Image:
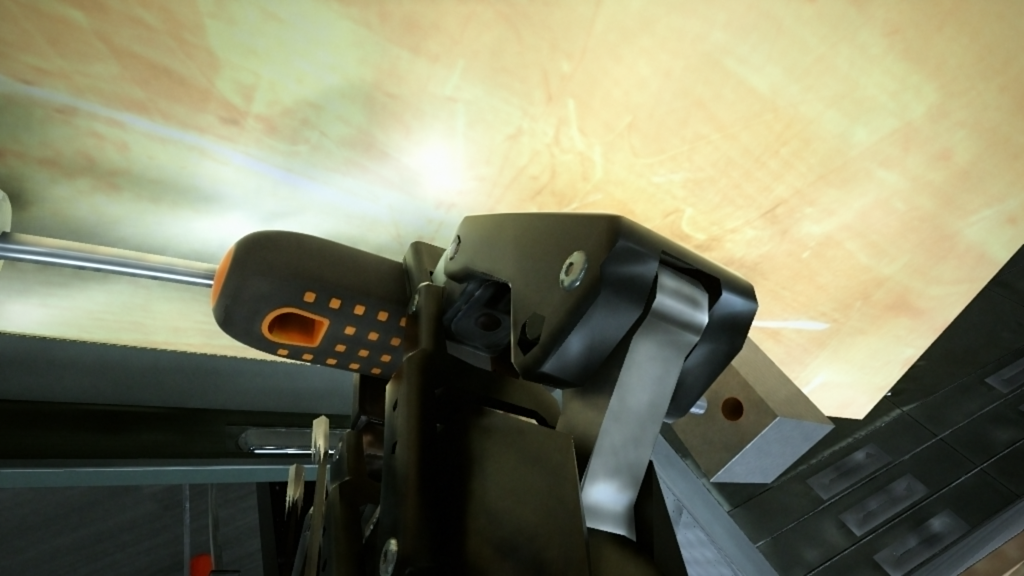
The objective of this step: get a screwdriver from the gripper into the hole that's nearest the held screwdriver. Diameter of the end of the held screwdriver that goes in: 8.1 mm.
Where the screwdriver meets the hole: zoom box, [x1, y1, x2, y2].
[680, 360, 780, 460]
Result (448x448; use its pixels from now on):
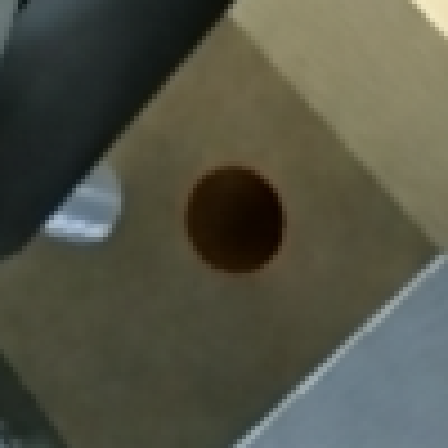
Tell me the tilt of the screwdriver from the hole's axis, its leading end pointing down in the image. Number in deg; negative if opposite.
4.0
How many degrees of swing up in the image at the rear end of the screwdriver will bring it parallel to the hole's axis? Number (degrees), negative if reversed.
-4.0
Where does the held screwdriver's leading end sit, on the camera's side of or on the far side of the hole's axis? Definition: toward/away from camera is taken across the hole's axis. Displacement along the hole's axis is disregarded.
far side
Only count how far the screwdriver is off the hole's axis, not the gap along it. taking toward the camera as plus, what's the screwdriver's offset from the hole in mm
-2.1 mm
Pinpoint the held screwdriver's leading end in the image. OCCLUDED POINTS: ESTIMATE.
(89, 200)
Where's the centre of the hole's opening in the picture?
(234, 220)
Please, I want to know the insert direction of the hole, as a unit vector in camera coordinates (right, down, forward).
[0.78, 0.22, 0.59]
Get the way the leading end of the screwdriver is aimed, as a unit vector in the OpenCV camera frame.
[0.82, 0.28, 0.49]
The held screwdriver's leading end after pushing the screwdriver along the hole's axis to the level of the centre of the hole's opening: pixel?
(213, 220)
